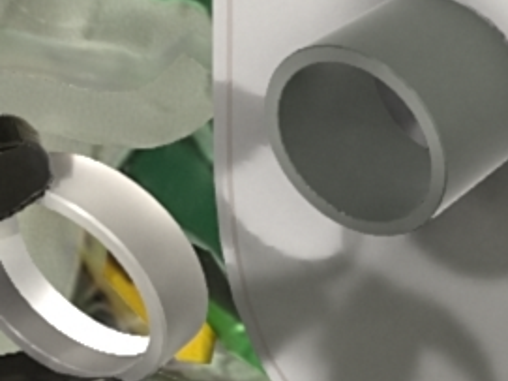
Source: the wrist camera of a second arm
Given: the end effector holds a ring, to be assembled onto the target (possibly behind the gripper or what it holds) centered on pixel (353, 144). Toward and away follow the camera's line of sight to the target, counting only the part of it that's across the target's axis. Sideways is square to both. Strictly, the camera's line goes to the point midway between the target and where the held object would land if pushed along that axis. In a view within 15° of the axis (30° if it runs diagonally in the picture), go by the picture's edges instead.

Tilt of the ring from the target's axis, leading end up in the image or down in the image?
up
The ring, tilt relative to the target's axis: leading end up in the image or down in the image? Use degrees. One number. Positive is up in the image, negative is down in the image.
4
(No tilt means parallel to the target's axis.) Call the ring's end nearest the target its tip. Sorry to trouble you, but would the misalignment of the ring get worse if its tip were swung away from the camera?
No
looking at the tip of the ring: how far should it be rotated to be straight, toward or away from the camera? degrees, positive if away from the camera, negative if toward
+2°
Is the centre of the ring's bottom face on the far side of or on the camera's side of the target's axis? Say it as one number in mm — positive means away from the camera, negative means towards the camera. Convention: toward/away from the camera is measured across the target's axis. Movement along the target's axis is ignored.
11
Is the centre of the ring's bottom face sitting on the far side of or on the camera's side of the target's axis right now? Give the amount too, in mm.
11 mm to the far side
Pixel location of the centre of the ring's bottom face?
(105, 254)
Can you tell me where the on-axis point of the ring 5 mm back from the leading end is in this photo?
(75, 276)
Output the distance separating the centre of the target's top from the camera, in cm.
22.6 cm
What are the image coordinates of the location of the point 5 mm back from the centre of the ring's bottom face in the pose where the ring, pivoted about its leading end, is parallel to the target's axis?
(74, 274)
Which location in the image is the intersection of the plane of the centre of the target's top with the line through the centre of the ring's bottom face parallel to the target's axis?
(276, 147)
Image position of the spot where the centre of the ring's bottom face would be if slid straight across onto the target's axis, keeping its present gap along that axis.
(190, 252)
